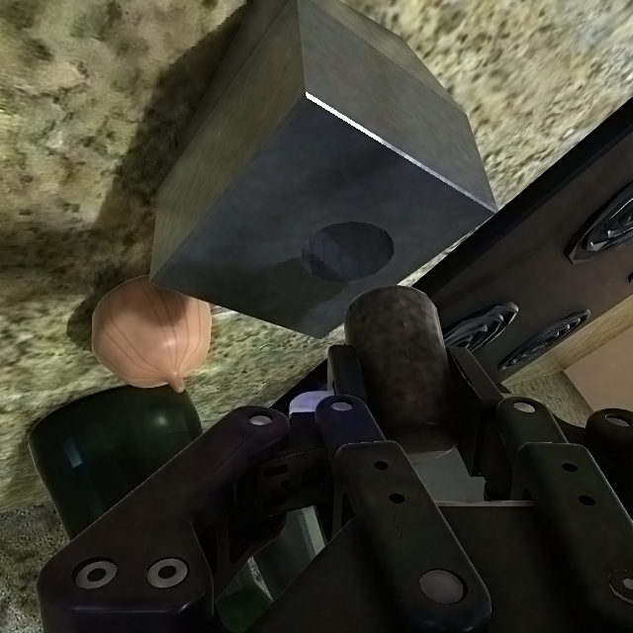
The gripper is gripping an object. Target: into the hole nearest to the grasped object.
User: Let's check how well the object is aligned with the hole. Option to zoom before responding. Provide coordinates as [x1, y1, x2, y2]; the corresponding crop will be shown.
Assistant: [170, 180, 550, 560]
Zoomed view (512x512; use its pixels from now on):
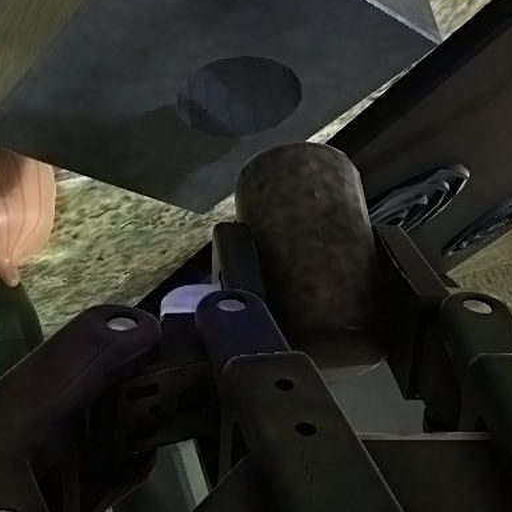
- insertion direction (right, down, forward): [-0.07, -0.84, 0.54]
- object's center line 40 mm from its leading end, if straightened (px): [320, 330]
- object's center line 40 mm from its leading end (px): [315, 327]
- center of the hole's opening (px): [238, 99]
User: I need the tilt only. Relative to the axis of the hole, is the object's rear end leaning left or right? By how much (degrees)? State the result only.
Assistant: left, 1°
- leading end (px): [294, 172]
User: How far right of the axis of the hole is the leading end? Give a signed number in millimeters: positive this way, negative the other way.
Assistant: 11
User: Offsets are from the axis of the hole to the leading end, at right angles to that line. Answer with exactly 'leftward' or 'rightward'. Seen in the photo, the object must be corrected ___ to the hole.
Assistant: leftward
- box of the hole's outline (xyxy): [174, 55, 301, 137]
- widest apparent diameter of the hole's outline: 128 px
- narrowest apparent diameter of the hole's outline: 79 px
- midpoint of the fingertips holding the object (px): [303, 263]
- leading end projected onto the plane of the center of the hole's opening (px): [281, 96]
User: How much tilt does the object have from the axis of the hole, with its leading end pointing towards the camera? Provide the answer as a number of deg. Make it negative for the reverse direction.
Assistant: -2
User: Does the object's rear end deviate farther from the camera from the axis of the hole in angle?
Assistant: no
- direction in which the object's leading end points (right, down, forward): [-0.04, -0.82, 0.57]
